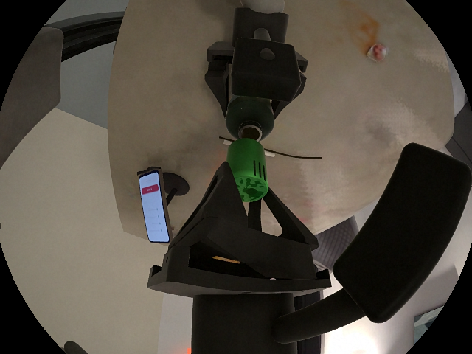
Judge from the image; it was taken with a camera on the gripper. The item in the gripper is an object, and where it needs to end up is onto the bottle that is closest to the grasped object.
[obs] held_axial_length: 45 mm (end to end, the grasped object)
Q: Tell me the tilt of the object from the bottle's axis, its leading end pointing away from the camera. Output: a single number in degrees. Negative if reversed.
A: 0

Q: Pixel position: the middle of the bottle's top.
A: (250, 135)

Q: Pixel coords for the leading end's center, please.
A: (245, 153)

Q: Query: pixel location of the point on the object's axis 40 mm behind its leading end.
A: (245, 185)

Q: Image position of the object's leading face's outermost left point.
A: (227, 153)

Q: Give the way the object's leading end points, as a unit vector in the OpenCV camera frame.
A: [0.05, -0.76, 0.65]

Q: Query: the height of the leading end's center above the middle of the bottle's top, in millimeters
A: 27.6 mm

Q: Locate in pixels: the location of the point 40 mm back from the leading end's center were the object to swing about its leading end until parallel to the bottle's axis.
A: (245, 185)

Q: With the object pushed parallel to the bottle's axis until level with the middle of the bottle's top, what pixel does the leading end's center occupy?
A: (246, 136)
